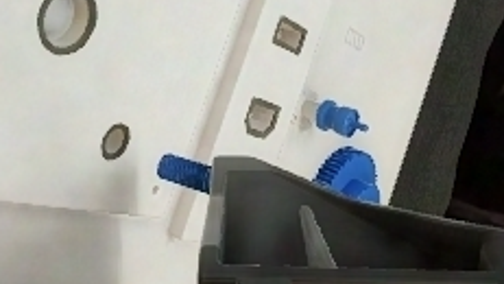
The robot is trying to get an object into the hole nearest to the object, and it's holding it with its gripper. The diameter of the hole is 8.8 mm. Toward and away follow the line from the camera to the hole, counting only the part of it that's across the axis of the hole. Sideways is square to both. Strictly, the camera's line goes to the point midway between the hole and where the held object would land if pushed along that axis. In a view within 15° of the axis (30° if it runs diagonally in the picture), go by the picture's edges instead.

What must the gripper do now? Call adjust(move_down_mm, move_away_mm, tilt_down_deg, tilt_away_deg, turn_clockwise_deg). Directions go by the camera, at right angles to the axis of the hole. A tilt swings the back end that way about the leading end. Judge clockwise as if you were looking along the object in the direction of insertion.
adjust(0.0, -0.1, 7, -9, 0)

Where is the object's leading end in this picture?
(164, 165)

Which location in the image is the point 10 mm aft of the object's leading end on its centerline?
(192, 174)

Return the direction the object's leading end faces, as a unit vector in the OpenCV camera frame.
[-0.84, -0.16, 0.52]

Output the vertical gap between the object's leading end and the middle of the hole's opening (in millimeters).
22.7 mm

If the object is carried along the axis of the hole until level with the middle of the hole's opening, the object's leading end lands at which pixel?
(115, 141)

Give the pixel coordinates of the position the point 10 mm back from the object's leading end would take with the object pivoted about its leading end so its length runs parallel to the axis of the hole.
(188, 177)

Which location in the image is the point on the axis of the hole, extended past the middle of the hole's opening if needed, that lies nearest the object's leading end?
(164, 165)
